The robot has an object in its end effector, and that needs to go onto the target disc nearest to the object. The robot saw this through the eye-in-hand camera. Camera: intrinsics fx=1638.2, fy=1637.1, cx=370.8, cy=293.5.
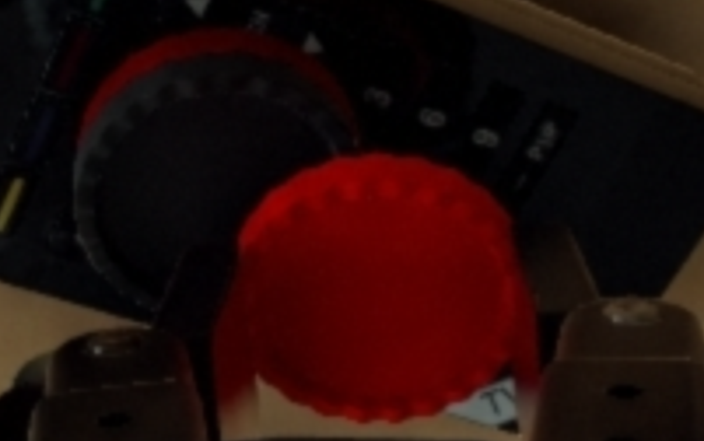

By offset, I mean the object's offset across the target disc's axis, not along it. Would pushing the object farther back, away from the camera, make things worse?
Yes

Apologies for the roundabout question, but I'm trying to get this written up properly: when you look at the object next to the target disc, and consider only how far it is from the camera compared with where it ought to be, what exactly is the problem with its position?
It's too far from the camera

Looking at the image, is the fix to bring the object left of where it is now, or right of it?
The fix is to bring it left.

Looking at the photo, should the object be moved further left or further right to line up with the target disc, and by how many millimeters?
Further left, 15.2 mm

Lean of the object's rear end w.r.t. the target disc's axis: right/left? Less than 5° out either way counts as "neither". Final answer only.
Left

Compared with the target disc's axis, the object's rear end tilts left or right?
Left

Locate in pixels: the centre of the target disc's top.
[223, 206]

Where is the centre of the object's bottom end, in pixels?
[378, 276]

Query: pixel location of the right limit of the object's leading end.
[524, 255]

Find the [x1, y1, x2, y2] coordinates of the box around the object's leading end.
[231, 150, 524, 389]

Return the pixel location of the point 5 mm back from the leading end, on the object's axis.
[379, 303]

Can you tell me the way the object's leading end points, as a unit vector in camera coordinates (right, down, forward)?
[-0.02, -0.59, 0.81]

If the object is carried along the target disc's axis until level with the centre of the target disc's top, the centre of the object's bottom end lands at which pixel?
[367, 238]

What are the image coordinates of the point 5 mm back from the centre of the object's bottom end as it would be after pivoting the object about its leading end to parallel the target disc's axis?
[385, 302]
